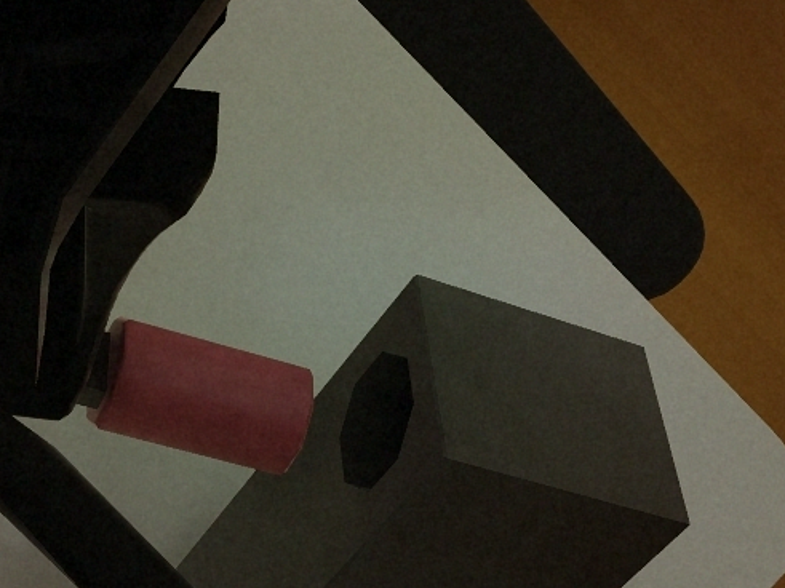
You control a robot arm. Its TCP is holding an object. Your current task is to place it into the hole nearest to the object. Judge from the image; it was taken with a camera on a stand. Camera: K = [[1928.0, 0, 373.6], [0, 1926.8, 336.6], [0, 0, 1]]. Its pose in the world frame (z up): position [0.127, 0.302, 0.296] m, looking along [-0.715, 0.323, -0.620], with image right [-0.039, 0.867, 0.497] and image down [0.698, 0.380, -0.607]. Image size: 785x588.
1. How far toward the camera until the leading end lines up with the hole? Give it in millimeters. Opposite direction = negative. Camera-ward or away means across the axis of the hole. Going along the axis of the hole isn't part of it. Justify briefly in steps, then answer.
Leading end at x=294, y=421, hole at x=375, y=420
Gap along the axis ≈ 12.0 mm
Pushed straight in, it lands at x=353, y=437
Its miss has a component of 16.3 px away from the camera
Scale that way ≈ 2.54 px/mm
Offset = 16.3 / 2.54 = 6.4 mm
Answer: 6.4
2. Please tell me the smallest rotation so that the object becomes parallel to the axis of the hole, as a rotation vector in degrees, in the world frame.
[-5, -1, 4]
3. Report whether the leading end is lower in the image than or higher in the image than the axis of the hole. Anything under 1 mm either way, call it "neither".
Lower
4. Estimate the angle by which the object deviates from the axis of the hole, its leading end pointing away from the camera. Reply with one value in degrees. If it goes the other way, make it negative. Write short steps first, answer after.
Leading end at x=294, y=421
30 mm back along its center line: x=130, y=378
If it were straight, that would be at x=136, y=378
The difference has a component of 6.9 px away from the camera
At about 1.99 px/mm, that's 6.9 / 1.99 = 3.5 mm
Its rear end leans asin(3.5 / 30) = 7° that way, so its leading end points toward the camera
Answer: -7
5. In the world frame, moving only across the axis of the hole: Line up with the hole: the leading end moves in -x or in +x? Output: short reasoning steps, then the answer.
Move down in the image ≈ -3.8 mm, along [0.72, 0.12, -0.69]
Move away from the camera ≈ -6.4 mm, along [-0.68, -0.11, -0.73]
x: -3.8 × 0.72 + -6.4 × -0.68 = 1.6 mm
Answer: +x
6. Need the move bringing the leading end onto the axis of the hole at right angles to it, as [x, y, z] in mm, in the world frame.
[1.6, 0.3, 7.3]
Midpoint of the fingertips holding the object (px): x=6, y=347
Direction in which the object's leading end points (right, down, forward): [0.91, 0.26, 0.33]
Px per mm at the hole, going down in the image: 5.7
